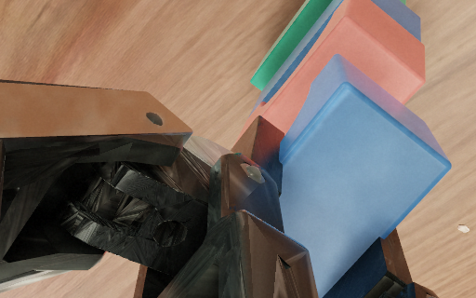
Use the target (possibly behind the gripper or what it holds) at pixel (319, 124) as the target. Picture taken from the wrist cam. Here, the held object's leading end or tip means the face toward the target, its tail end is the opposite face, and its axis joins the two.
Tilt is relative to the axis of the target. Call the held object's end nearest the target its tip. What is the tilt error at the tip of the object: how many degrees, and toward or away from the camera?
11° away from the camera

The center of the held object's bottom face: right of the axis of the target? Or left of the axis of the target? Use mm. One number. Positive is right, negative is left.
0.5

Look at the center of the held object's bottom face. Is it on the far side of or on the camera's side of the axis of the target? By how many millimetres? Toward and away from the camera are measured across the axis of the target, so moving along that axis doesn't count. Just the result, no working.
0.4 mm to the far side

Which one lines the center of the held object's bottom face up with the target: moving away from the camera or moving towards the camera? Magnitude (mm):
0.4 mm towards

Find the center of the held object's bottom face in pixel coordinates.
(305, 179)

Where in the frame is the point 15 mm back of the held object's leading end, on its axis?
(305, 203)

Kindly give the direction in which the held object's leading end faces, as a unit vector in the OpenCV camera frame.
[0.02, -0.39, 0.92]

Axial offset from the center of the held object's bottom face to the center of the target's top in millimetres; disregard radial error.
29.9 mm

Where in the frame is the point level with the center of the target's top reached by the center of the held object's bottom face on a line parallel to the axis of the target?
(320, 126)

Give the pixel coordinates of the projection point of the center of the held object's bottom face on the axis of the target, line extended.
(303, 177)

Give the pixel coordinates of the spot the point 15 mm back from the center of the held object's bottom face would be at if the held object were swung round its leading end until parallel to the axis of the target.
(295, 212)
